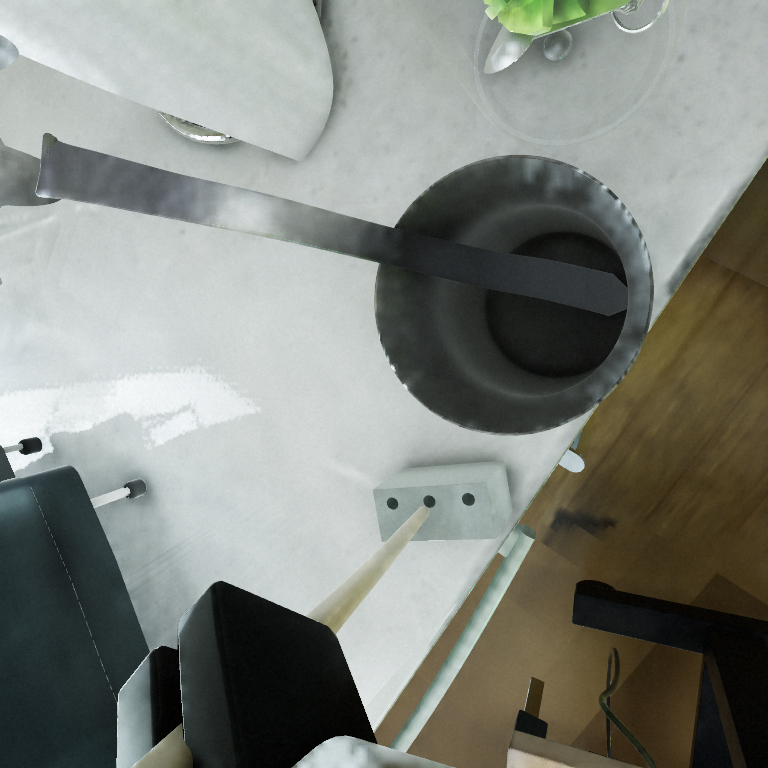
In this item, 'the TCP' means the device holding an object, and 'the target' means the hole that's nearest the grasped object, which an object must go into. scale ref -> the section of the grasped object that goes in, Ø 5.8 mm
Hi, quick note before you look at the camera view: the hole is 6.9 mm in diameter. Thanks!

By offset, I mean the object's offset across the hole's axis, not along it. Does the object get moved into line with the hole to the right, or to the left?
left
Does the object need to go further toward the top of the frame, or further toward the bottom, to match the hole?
Further toward the bottom
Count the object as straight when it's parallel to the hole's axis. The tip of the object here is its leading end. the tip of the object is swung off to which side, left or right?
left
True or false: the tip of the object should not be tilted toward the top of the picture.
False
